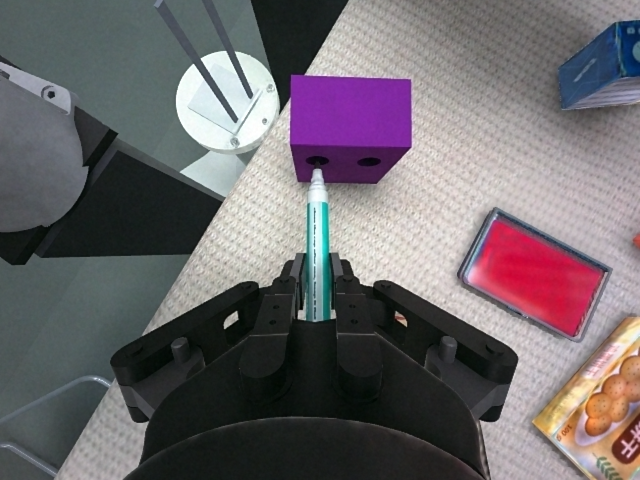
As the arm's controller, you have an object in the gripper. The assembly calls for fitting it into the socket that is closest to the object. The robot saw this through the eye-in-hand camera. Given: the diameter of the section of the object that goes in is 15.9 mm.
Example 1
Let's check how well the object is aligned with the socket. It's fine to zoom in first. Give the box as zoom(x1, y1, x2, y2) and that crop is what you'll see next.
zoom(270, 140, 370, 240)
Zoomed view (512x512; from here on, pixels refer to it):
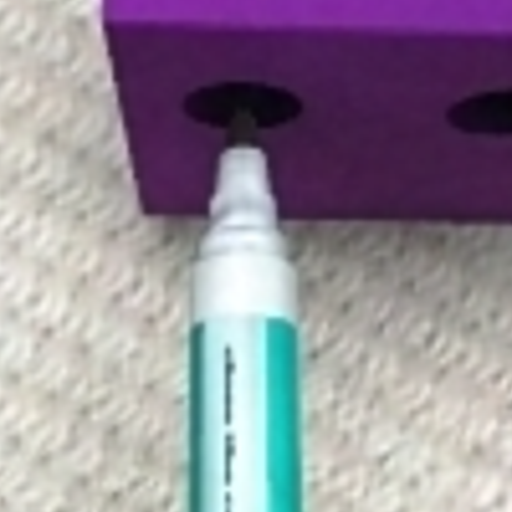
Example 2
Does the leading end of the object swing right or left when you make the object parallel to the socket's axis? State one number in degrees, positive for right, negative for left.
1
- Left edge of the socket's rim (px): (180, 105)
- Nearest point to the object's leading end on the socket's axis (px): (241, 117)
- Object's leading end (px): (242, 113)
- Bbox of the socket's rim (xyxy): [180, 82, 303, 129]
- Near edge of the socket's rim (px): (242, 82)
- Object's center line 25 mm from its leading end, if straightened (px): (240, 275)
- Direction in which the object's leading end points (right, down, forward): [-0.01, -0.97, 0.24]
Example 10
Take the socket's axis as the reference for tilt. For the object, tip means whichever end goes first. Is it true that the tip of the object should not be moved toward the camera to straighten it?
No
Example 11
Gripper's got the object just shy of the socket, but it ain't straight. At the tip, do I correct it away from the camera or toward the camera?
Toward
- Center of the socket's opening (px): (241, 107)
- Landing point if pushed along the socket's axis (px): (242, 102)
